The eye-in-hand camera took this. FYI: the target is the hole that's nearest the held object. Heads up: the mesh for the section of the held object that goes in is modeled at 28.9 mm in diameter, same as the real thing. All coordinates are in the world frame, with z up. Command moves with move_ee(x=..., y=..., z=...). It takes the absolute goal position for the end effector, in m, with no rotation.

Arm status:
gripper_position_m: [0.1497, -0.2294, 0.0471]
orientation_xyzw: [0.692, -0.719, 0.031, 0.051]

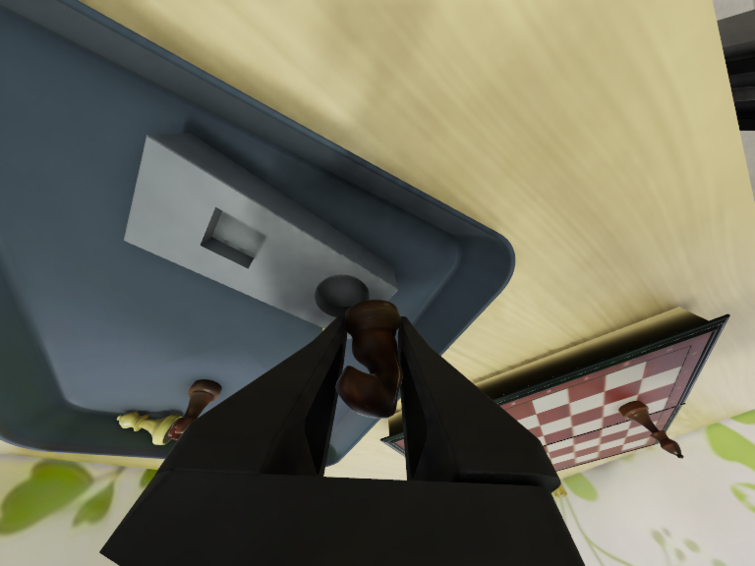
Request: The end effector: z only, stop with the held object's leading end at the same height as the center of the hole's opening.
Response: move_ee(x=0.1497, y=-0.2294, z=0.0309)
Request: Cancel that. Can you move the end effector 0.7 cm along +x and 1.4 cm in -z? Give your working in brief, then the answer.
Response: Now at [0.1497, -0.2294, 0.0471]
Move by [0.0070, 0.0000, -0.0140]
x: 0.1497 + 0.0070 = 0.1567
y: -0.2294 + 0.0000 = -0.2294
z: 0.0471 - 0.0140 = 0.0331
So: move_ee(x=0.1567, y=-0.2294, z=0.0331)
